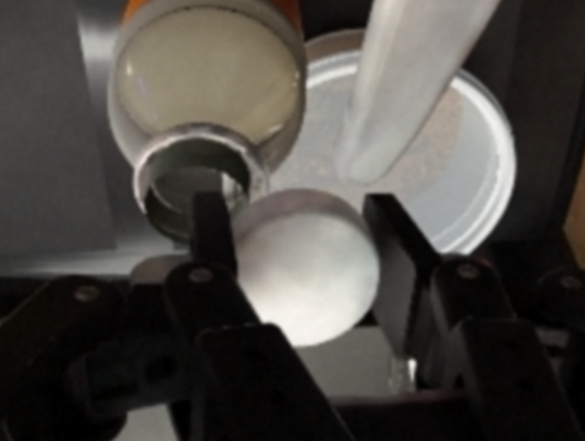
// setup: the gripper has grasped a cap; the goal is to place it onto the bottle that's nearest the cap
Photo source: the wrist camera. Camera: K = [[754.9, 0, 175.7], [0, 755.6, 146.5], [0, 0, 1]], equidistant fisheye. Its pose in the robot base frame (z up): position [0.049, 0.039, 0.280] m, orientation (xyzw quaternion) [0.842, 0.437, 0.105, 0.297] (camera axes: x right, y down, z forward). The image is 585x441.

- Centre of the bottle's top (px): [201, 189]
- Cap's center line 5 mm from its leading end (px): [299, 272]
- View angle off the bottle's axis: 39.7°
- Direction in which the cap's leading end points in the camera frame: [0.02, -0.40, 0.92]
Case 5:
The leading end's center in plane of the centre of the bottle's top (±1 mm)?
No
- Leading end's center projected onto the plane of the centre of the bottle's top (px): [291, 173]
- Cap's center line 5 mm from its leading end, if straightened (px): [297, 276]
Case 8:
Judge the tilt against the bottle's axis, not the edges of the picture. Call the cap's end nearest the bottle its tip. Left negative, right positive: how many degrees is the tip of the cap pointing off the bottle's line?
-3.9°
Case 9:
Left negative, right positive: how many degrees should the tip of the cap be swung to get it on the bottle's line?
3.9°
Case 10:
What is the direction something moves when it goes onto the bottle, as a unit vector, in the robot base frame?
[0.00, 0.00, -1.00]
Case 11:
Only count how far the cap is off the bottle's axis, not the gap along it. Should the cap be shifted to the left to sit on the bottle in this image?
Yes
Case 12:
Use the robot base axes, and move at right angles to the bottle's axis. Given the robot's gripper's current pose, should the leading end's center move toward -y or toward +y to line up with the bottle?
-y
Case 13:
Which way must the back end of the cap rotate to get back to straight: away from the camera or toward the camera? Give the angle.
Away from the camera, 12.6°
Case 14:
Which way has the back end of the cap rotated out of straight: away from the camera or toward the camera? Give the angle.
Toward the camera, 12.6°
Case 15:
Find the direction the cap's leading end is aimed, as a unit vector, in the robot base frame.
[0.14, -0.18, -0.97]
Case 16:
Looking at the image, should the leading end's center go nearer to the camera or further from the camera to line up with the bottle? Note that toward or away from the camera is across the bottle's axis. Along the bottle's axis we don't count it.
Further
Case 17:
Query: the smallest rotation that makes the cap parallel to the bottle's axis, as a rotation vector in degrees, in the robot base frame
[10, 8, 0]
